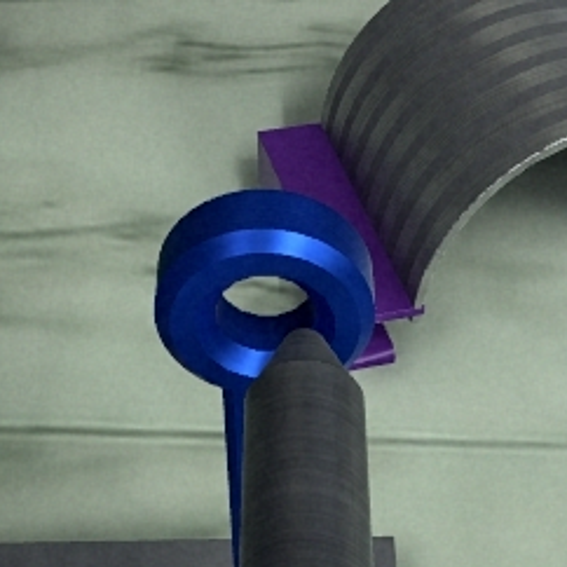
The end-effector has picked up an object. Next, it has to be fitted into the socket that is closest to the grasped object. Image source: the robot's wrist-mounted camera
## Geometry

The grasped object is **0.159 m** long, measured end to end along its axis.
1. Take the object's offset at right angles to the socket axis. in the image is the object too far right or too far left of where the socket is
too far right
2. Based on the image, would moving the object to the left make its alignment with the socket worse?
No
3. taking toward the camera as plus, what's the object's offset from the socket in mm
+20 mm
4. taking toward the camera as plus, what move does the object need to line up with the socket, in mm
-20 mm
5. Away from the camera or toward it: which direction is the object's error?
Toward the camera.
